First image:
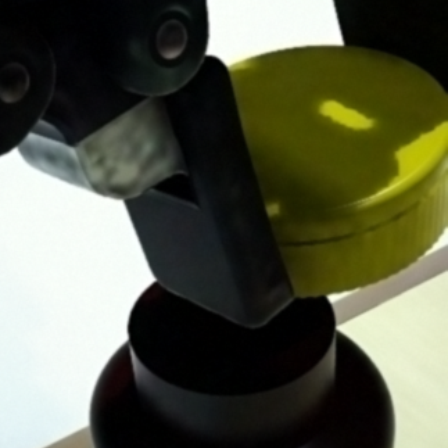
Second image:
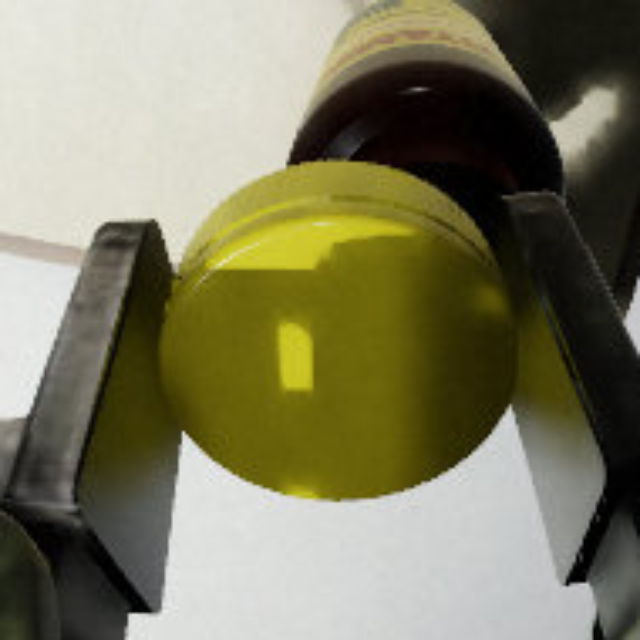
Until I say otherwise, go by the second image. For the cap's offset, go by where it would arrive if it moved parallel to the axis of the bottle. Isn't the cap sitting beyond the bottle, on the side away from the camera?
No
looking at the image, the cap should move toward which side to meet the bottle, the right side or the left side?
the right side
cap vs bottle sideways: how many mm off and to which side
12.4 mm, left
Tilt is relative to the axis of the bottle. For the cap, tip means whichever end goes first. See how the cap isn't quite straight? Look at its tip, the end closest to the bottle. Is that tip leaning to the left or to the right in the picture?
Left
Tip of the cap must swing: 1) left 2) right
2
